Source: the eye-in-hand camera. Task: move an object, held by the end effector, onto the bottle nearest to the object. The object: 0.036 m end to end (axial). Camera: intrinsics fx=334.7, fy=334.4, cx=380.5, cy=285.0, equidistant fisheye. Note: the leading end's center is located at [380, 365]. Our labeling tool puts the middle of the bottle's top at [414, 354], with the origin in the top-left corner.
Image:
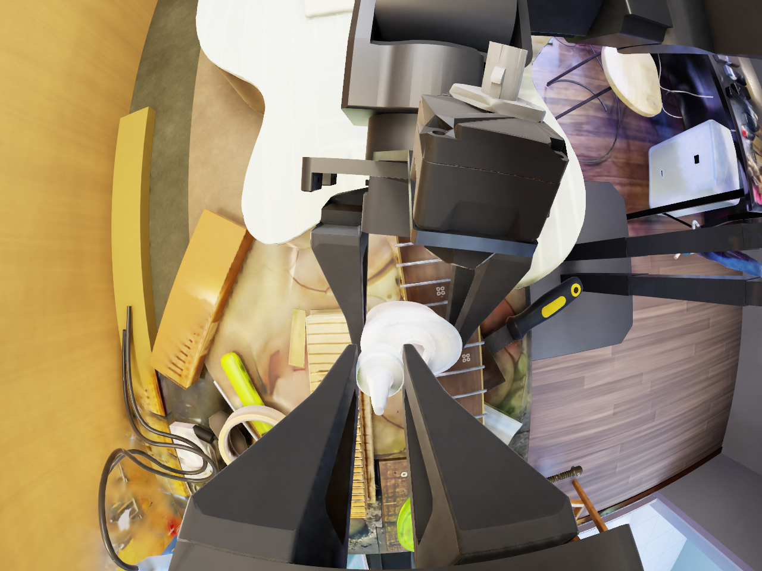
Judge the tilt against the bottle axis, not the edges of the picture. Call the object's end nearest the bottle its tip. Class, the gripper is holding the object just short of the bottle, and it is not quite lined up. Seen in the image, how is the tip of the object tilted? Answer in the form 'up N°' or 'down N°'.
up 3°
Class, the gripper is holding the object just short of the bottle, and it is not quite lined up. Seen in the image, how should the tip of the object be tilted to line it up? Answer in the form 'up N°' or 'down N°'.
down 3°
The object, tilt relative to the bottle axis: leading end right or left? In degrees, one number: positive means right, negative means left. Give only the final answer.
0
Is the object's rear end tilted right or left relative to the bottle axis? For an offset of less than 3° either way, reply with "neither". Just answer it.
neither
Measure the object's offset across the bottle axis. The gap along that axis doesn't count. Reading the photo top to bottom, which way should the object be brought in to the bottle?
Toward the top
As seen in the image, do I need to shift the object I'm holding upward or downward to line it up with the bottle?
upward
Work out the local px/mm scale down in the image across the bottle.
2.5
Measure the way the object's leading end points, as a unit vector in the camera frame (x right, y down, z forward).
[0.01, -0.09, 1.00]
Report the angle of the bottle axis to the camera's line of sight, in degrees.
15°
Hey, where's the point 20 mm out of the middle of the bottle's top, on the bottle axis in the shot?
[420, 369]
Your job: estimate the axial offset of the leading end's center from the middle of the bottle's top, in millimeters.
13 mm
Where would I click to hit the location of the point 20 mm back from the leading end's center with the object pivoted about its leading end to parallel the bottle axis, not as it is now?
[380, 384]
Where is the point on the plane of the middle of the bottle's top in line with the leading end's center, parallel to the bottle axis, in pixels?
[380, 356]
